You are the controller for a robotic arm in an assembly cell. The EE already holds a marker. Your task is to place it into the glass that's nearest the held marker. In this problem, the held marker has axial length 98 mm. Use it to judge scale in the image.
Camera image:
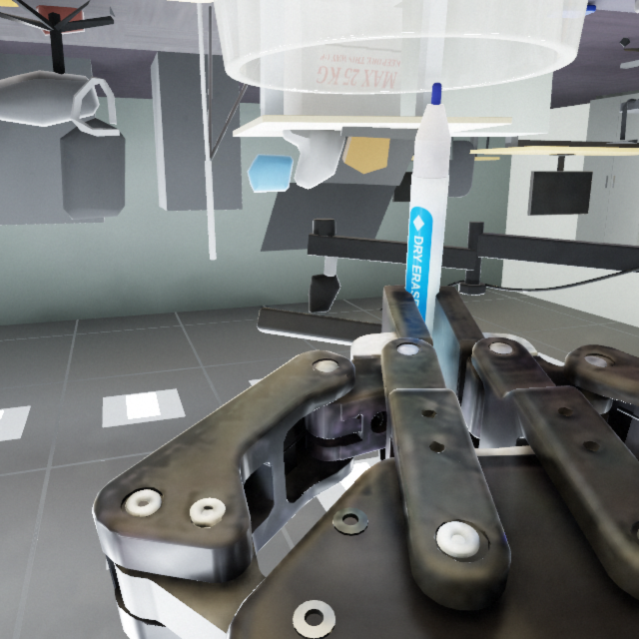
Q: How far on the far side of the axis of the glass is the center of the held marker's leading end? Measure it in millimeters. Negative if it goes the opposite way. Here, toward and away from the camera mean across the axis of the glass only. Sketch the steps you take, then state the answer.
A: Leading end at [437, 82], glass at [394, 72]
Gap along the axis ≈ 1.7 mm
Pushed straight in, it lands at [437, 74]
Its miss has a component of 4.0 px to the far side
Scale that way ≈ 0.67 px/mm
Offset = 4.0 / 0.67 = 6.0 mm
So: +6.0

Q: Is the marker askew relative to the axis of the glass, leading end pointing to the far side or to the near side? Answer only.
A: Near side

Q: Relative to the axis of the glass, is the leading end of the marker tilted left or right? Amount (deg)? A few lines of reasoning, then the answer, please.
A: Leading end at [437, 82]
50 mm back along its center line: [423, 275]
If it were straight, that would be at [431, 286]
The difference has a component of 7.5 px left
At about 3.75 px/mm, that's 7.5 / 3.75 = 2.0 mm
Its rear end leans asin(2.0 / 50) = 2° that way, so its leading end points right
So: 2 degrees right

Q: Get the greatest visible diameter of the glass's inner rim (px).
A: 319

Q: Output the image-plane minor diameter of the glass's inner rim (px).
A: 53

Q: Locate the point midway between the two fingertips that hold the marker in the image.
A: [417, 315]

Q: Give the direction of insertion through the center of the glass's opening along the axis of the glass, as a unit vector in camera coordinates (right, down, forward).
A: [-0.02, -0.97, -0.25]

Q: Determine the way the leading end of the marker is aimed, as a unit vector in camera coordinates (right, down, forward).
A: [-0.01, -0.90, -0.44]

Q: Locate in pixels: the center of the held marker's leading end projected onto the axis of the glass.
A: [394, 80]

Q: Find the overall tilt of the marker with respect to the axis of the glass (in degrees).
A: 12
